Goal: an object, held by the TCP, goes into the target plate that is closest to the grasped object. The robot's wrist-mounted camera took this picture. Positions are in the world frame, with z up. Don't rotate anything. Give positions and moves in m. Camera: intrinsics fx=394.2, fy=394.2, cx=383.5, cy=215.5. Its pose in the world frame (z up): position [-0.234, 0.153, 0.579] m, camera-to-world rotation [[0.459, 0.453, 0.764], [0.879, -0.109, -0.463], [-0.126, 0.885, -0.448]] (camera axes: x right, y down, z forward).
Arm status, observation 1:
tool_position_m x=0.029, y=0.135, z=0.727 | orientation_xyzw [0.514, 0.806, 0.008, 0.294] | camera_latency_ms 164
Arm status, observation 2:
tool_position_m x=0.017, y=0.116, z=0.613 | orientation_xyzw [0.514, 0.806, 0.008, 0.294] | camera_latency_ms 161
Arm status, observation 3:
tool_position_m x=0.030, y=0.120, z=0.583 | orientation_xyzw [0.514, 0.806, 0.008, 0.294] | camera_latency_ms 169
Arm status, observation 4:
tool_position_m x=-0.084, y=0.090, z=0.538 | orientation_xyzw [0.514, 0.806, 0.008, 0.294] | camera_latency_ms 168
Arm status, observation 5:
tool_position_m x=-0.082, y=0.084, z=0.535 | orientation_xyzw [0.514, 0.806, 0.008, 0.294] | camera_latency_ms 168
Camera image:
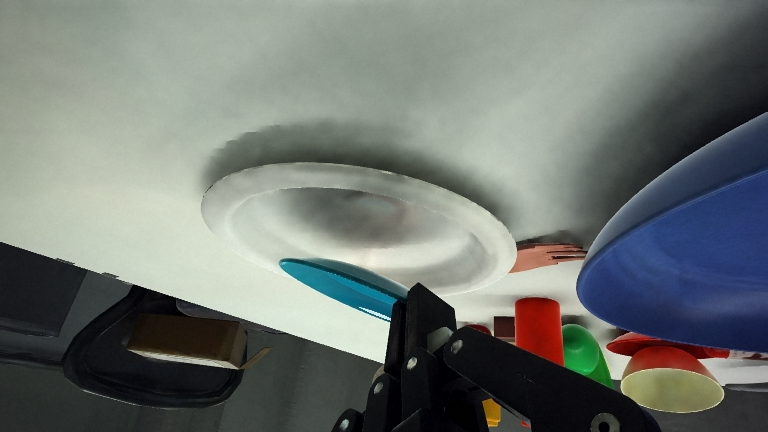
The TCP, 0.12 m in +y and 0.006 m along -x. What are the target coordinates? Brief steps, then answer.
Now at x=-0.082, y=0.084, z=0.535
Move by x=-0.006, y=0.120, z=0.000
x: -0.082 - 0.006 = -0.088
y: 0.084 + 0.120 = 0.204
z: 0.535 + 0.000 = 0.535
Answer: x=-0.088, y=0.204, z=0.535
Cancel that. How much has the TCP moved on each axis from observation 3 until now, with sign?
x=-0.112, y=-0.036, z=-0.048
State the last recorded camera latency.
168 ms
